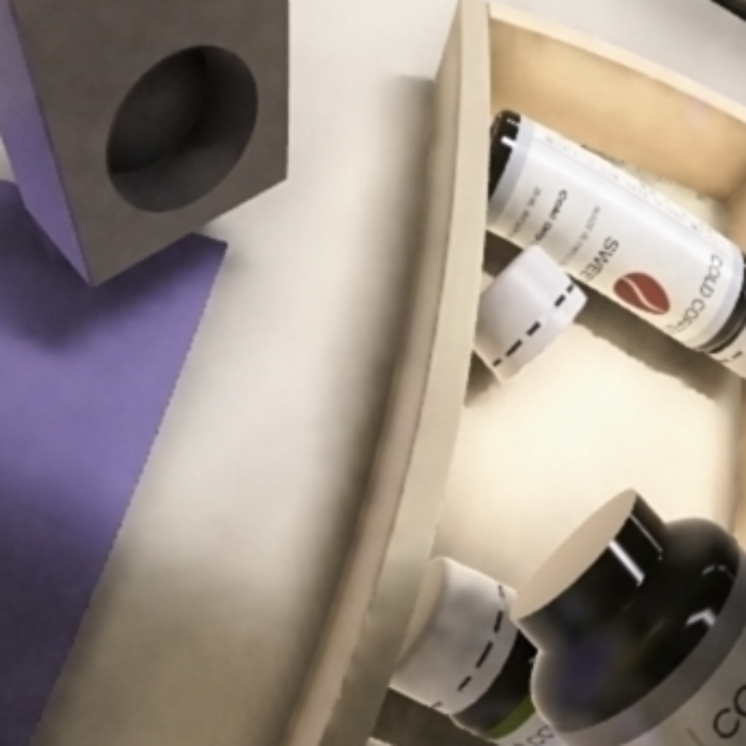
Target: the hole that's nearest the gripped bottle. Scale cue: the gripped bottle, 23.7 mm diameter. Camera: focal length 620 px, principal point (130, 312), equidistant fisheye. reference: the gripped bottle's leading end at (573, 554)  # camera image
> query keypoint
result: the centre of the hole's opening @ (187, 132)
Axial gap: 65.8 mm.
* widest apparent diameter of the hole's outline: 184 px
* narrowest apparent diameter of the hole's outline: 129 px
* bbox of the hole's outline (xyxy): [106, 46, 257, 212]
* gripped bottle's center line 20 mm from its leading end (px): (689, 692)
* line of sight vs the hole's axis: 47 degrees
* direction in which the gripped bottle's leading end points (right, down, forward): [-0.56, -0.64, 0.53]
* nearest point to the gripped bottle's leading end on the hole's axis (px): (618, 507)
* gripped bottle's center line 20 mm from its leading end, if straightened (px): (695, 695)
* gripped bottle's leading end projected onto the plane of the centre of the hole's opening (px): (164, 170)

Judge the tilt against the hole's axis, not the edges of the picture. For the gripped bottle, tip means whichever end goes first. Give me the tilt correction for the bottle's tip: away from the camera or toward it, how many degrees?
Away from the camera, 4°

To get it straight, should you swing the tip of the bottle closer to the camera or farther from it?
farther

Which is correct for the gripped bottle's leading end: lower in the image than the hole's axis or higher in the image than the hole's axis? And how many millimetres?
lower, 5.8 mm

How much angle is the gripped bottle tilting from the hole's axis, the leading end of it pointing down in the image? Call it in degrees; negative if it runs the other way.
-1
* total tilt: 4 degrees
